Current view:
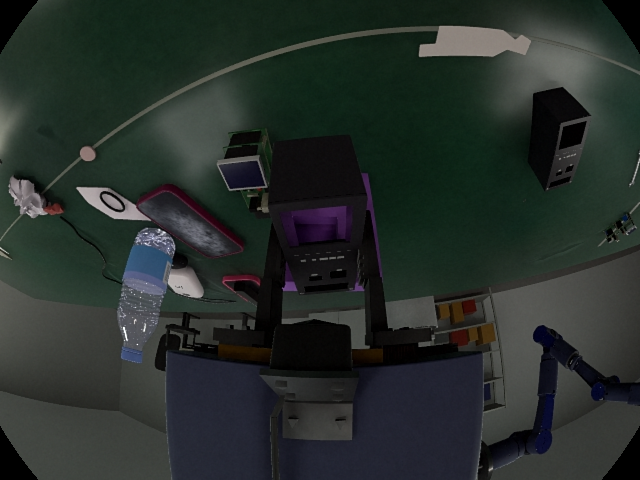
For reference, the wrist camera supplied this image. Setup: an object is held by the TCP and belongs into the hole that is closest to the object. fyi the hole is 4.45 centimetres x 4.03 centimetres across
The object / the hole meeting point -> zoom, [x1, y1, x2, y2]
[140, 120, 420, 400]
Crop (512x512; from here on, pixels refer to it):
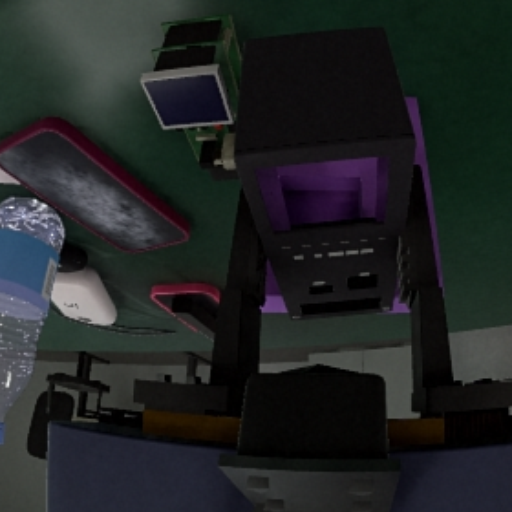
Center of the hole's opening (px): (317, 217)
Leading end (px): (337, 267)
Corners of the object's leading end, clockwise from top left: (287, 227), (378, 218), (392, 311), (290, 321)
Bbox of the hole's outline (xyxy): [268, 175, 364, 264]
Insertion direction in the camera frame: [-0.04, 0.49, 0.87]
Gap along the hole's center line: 5 mm
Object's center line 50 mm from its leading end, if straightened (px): (345, 202)
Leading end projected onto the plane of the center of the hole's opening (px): (336, 272)
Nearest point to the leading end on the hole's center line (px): (317, 212)

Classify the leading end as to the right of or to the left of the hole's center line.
Right

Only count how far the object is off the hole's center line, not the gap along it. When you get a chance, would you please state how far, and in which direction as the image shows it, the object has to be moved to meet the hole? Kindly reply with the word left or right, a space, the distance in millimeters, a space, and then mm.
left 10 mm

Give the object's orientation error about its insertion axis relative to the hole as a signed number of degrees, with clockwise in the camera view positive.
-4°

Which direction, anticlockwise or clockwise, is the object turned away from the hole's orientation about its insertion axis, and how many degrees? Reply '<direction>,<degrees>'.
anticlockwise,4

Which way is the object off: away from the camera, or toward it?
toward

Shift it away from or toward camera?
Away

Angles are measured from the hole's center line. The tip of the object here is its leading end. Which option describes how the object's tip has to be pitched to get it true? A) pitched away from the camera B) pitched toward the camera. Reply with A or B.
A

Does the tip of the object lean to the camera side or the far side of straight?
It leans to the camera side, by 3°.

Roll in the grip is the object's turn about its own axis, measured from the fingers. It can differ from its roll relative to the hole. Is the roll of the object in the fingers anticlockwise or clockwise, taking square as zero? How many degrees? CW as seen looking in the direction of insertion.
Anticlockwise, 5 degrees
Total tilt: 7 degrees
